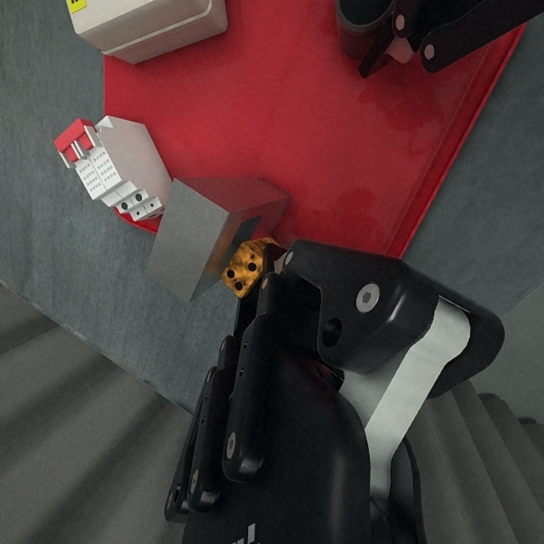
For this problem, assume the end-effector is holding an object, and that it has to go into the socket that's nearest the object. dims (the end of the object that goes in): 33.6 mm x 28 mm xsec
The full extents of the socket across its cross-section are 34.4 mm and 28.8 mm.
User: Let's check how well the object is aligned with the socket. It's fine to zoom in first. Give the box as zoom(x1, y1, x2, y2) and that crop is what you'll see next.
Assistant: zoom(190, 160, 310, 280)
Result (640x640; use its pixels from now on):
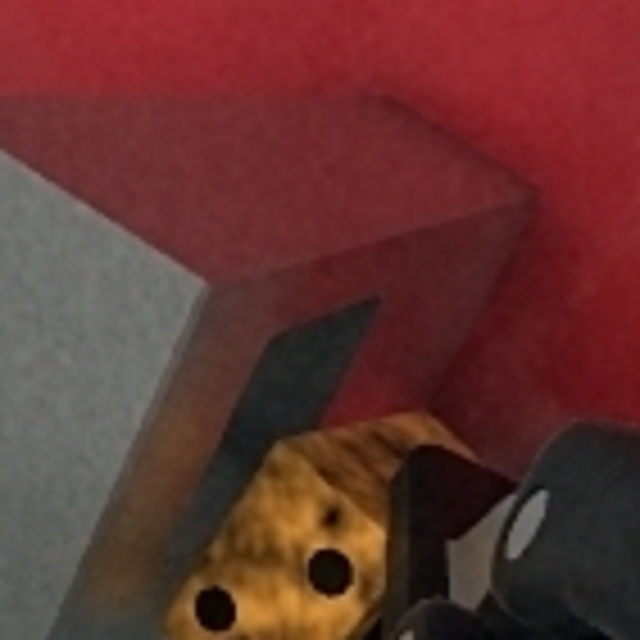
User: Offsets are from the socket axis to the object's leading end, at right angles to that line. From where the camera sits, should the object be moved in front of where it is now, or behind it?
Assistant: in front
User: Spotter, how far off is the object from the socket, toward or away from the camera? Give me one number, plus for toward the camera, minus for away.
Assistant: -5.7 mm
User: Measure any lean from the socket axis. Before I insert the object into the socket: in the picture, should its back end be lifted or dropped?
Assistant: Lifted
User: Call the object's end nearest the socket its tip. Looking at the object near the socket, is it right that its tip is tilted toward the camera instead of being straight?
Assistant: No
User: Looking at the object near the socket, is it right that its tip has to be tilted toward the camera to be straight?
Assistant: Yes
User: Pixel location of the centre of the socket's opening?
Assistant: x=279, y=422
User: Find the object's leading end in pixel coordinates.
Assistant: x=294, y=511
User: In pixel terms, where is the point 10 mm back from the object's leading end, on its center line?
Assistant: x=355, y=569
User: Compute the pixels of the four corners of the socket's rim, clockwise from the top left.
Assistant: x=268, y=336, x=388, y=290, x=288, y=486, x=157, y=571
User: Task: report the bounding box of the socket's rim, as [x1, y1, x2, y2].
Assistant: [157, 290, 388, 571]
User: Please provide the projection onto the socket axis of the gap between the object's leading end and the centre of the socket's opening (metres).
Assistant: 0.0057
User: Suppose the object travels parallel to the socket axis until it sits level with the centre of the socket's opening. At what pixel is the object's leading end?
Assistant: x=253, y=485
